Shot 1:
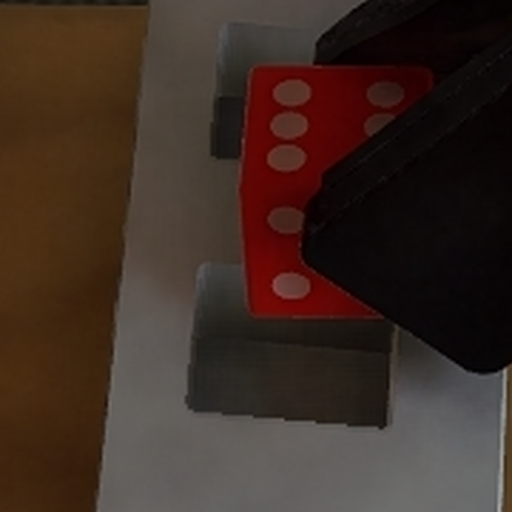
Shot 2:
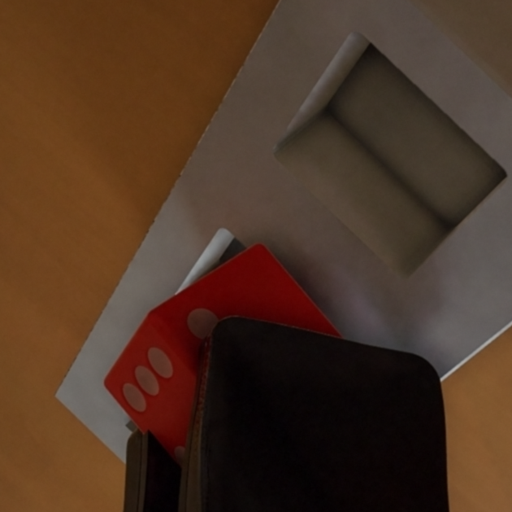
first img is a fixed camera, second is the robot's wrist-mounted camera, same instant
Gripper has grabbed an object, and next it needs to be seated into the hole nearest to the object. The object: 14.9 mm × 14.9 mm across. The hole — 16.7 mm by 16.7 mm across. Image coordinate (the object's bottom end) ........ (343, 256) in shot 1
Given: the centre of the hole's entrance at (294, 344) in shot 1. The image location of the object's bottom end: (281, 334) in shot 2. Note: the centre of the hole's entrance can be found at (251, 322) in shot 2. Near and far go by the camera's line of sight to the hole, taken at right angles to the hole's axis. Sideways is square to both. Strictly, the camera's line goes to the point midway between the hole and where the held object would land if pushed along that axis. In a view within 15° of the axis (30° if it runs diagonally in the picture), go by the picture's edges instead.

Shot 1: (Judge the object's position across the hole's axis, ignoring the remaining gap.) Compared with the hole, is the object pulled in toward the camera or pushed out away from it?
Pushed out
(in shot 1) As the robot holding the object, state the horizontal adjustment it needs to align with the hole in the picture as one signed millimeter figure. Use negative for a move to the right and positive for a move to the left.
+3 mm
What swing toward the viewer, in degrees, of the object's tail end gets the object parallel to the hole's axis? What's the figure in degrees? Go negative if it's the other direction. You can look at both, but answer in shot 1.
0
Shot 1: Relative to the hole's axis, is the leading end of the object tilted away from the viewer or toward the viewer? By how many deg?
0 degrees
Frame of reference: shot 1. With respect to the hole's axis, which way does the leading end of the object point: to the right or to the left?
right
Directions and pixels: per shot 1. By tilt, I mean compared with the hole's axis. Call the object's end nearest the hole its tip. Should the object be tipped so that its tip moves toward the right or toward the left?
Its tip should move toward the left.
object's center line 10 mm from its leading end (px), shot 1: (338, 169)
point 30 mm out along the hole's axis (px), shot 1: (325, 81)
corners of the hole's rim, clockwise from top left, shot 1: (198, 261), (401, 280), (392, 429), (184, 410)
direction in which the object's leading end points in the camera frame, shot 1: [-0.01, 0.71, 0.70]
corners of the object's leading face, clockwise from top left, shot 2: (262, 236), (367, 359), (298, 422), (205, 311)
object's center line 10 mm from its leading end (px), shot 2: (210, 385)
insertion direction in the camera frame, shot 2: [0.56, -0.57, 0.60]
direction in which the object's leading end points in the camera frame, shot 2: [0.64, -0.48, 0.60]
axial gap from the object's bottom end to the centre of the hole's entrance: 4 mm
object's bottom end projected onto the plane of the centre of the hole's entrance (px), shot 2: (301, 313)
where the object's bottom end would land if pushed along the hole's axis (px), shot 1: (339, 286)
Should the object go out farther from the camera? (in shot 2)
Yes
